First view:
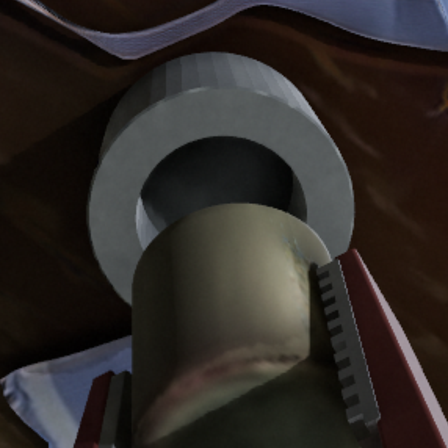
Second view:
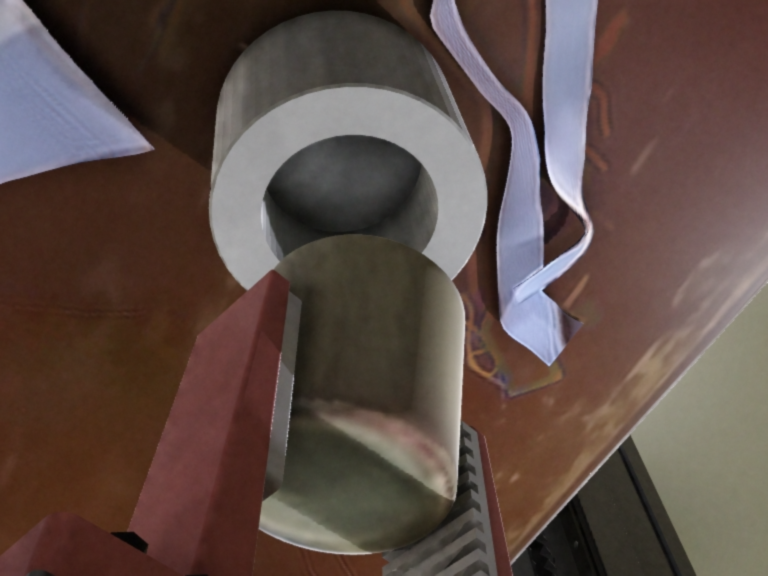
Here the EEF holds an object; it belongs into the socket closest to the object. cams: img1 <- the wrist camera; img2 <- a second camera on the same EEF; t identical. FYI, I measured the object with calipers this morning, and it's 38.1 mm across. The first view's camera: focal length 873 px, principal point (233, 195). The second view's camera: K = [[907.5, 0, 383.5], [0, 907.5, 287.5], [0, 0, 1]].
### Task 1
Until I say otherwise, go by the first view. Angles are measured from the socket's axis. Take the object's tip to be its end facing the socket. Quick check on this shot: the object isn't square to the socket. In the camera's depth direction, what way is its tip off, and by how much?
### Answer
Toward the camera, 13°
